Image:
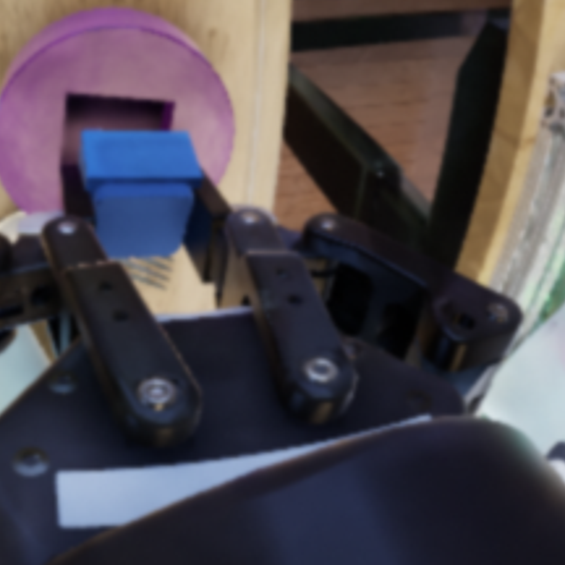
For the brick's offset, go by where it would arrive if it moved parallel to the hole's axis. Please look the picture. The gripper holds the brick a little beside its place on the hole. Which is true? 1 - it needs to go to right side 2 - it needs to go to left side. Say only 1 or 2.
2
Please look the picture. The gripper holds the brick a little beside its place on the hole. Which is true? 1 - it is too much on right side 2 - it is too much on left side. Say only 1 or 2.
1
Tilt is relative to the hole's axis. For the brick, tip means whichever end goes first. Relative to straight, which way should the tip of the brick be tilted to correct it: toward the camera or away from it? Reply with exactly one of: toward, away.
away
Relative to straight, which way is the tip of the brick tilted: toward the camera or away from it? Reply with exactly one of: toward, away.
toward
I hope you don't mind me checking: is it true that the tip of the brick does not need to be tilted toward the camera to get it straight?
Yes
